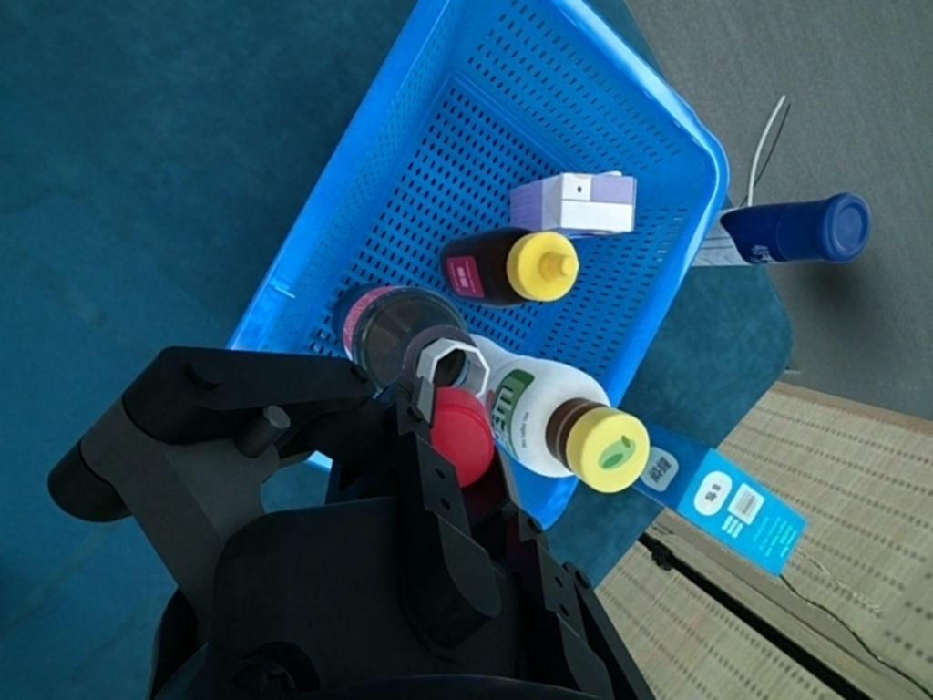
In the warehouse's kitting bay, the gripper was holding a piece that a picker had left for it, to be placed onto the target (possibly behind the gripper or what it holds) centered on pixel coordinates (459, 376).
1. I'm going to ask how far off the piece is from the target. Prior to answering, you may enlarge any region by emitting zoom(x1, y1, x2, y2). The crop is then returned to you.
zoom(350, 270, 610, 530)
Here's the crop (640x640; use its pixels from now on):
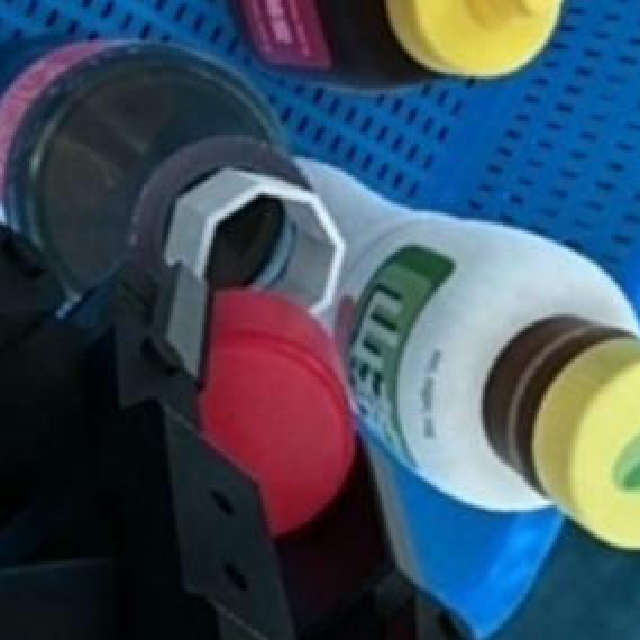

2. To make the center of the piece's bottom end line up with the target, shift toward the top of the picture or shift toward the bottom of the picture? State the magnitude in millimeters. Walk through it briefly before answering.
Leading end at (241, 384), target at (270, 262)
Gap along the axis ≈ 5.8 mm
Pushed straight on, it lands at (230, 373)
Its miss has a component of 107.8 px toward the bottom of the picture
Scale that way ≈ 6.32 px/mm
Offset = 107.8 / 6.32 = 17.1 mm
=> Up, 17.1 mm

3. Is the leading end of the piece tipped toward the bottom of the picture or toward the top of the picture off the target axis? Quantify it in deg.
Up, 4°

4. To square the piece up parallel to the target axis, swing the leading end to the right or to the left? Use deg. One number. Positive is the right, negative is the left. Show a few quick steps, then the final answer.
Leading end at (241, 384)
20 mm back along its center line: (243, 442)
If it were straight, that would be at (287, 429)
The difference has a component of 42.1 px to the left
At about 7.17 px/mm, that's 42.1 / 7.17 = 5.9 mm
Its back end leans asin(5.9 / 20) = 17° that way, so its leading end points to the right
=> -17

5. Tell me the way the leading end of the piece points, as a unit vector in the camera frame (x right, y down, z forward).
[-0.05, -0.23, 0.97]

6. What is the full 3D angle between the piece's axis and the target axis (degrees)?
18°
